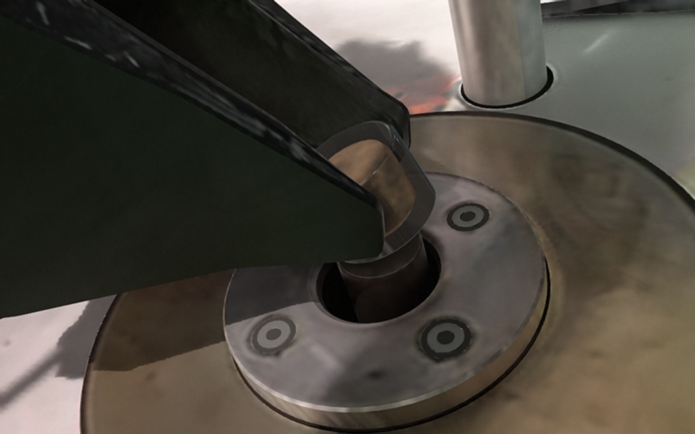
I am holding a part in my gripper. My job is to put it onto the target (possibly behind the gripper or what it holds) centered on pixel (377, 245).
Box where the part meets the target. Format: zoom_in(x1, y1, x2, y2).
zoom_in(290, 130, 490, 330)
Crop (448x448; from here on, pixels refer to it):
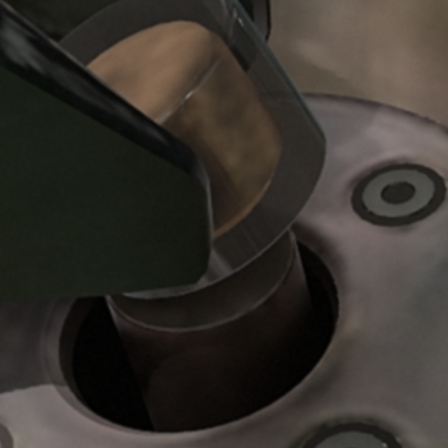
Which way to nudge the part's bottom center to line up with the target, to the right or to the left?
left
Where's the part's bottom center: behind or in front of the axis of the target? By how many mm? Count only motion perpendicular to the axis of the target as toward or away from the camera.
behind, 2.3 mm
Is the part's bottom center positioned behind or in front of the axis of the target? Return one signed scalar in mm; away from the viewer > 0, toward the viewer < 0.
2.3
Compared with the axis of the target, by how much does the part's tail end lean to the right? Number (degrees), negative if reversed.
-17
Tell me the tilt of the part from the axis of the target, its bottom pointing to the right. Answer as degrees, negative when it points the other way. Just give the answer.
17
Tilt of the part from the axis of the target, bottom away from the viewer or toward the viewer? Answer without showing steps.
toward
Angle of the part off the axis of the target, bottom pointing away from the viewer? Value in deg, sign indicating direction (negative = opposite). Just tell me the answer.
-5
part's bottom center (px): (210, 200)
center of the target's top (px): (197, 258)
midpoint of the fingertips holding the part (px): (221, 32)
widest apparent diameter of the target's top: 198 px
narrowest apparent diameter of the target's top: 130 px
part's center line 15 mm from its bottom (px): (123, 84)
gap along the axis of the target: 4.3 mm
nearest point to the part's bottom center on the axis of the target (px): (186, 224)
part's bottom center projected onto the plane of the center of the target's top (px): (220, 234)
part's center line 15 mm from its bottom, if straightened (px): (172, 71)
